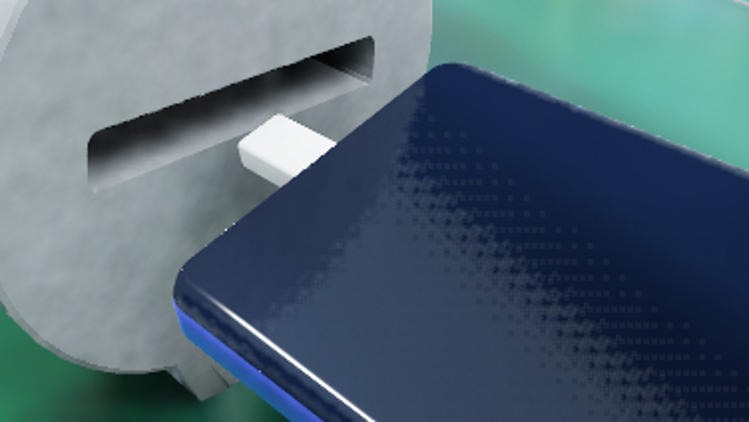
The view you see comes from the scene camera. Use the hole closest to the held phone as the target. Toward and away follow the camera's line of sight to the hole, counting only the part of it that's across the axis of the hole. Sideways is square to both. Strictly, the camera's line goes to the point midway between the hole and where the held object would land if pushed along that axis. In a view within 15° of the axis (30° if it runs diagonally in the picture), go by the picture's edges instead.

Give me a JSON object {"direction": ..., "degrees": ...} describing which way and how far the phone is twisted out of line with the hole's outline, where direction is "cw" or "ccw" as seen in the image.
{"direction": "ccw", "degrees": 15}
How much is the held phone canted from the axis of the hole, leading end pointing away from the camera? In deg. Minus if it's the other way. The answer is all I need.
0
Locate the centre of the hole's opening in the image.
[248, 105]
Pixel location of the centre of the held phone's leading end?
[259, 138]
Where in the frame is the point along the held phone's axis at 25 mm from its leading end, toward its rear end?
[357, 191]
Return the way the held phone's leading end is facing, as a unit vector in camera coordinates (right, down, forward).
[-0.71, -0.26, 0.66]
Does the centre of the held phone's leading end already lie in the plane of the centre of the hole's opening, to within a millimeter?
no
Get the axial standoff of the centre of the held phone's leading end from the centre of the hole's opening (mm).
4.8
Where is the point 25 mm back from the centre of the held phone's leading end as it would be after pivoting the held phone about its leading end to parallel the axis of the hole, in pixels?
[356, 193]
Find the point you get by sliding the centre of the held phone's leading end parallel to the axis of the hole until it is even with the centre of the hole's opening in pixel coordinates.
[242, 129]
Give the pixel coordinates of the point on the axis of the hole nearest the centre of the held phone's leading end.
[265, 114]
